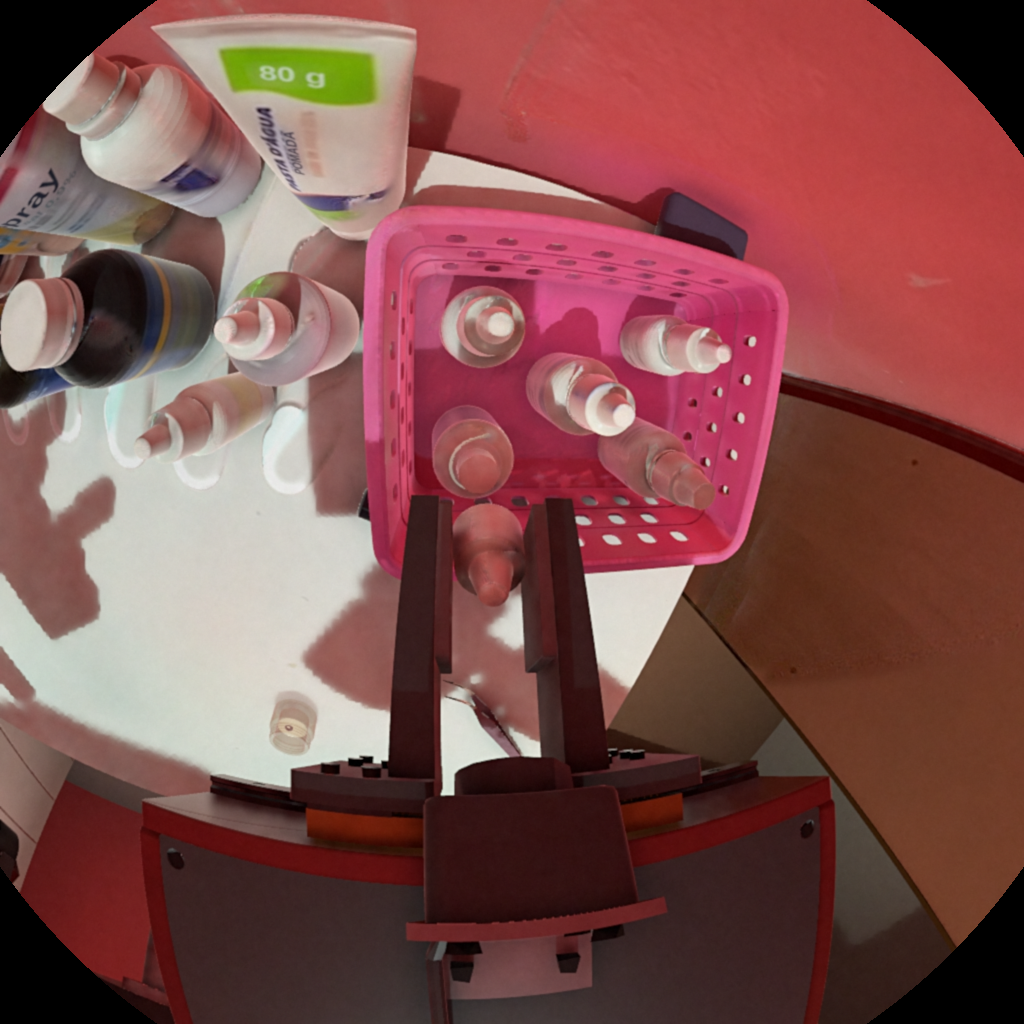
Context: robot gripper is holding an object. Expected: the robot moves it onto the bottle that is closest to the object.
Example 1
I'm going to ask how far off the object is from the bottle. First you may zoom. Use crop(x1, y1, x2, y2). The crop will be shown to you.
crop(390, 450, 590, 650)
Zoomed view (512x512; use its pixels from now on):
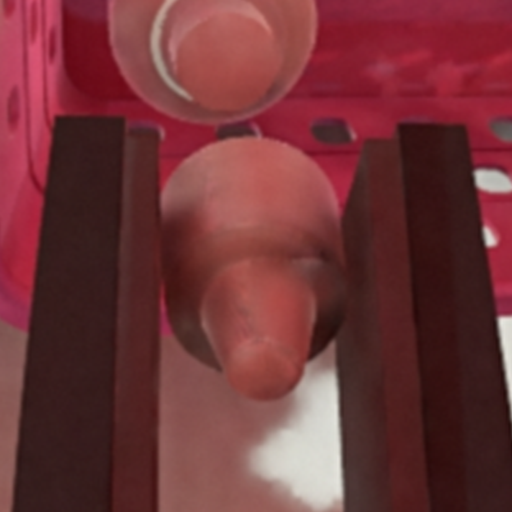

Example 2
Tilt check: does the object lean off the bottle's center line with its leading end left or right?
right

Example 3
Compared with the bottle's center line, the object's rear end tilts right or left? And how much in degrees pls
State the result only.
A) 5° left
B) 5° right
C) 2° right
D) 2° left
A

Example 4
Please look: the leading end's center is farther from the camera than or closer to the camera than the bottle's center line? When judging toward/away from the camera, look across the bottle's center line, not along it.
farther

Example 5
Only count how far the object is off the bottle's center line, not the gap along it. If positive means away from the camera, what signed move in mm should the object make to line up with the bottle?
-7.7 mm
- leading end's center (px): (247, 219)
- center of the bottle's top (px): (227, 63)
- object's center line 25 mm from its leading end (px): (262, 347)
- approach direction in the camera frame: [-0.18, -0.40, 0.90]
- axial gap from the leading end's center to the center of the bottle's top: 28.3 mm
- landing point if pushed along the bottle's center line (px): (219, 123)
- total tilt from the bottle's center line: 5°
